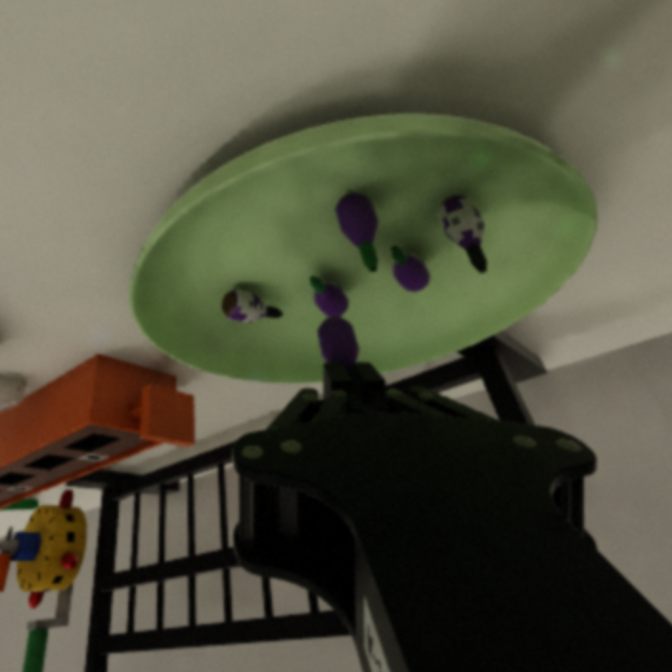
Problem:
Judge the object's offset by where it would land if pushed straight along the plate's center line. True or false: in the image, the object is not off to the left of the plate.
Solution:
False
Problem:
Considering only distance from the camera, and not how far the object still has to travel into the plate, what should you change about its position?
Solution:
Move it farther from the camera
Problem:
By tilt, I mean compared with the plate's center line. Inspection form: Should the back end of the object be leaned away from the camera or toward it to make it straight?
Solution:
The back end should be leaned 7° away from the camera.
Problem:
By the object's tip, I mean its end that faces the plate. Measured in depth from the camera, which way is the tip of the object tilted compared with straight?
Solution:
Away from the camera
